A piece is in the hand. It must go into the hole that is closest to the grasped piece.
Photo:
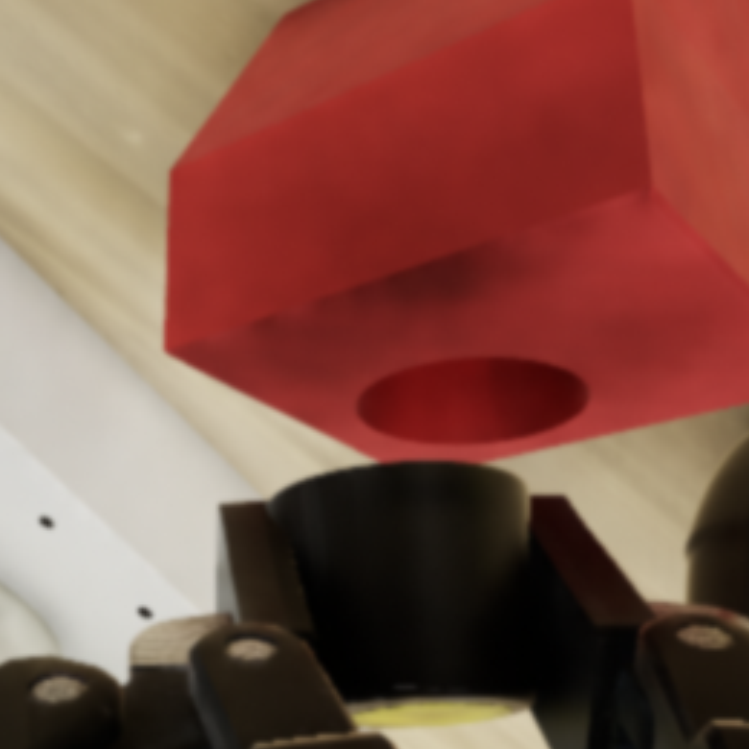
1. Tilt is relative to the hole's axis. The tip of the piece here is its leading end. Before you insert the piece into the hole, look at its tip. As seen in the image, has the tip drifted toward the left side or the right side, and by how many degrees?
The left side, 3 degrees
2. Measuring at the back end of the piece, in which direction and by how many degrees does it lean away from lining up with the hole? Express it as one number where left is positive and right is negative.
-3°
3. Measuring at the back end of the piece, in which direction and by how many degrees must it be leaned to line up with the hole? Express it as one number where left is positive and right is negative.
+3°
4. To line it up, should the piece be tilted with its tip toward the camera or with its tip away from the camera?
Tilt it 2° with its tip away from the camera.
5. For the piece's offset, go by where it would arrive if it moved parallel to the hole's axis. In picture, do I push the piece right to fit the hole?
Yes
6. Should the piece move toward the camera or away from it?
away
